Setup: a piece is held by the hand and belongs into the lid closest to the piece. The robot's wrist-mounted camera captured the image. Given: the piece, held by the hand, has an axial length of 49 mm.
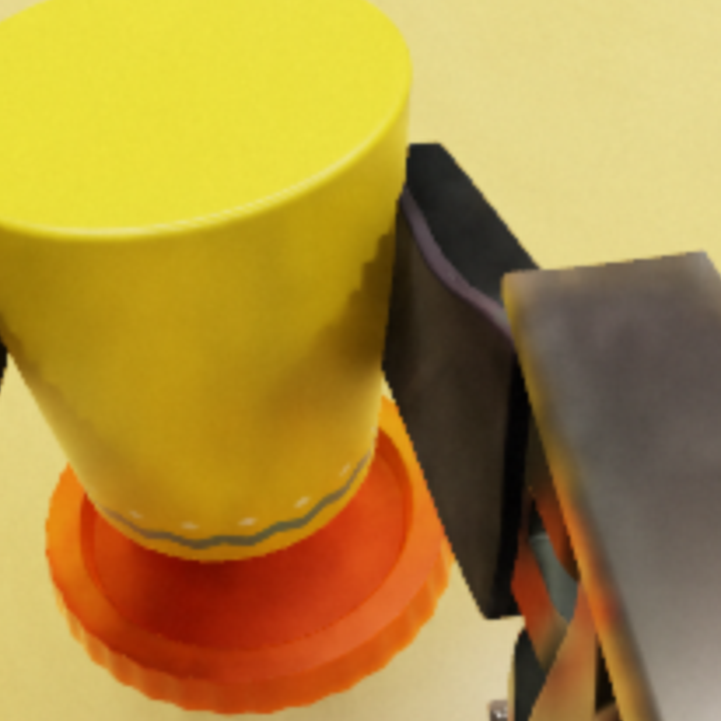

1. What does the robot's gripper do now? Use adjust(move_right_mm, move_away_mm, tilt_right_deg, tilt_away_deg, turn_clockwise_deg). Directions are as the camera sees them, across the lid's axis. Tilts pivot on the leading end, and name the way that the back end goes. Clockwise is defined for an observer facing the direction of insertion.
adjust(0.1, -4.6, -1, 4, 0)
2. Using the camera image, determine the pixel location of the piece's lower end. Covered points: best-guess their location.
[225, 435]
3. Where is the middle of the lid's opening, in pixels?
[242, 503]
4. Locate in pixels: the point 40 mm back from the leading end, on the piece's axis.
[171, 157]
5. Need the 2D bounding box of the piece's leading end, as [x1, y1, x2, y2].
[78, 329, 375, 563]
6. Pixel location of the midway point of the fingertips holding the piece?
[183, 255]
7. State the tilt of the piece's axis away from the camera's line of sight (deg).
38°
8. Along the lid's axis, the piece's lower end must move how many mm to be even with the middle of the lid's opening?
7.8 mm
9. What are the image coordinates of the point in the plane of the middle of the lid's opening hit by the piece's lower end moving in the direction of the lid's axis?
[234, 474]
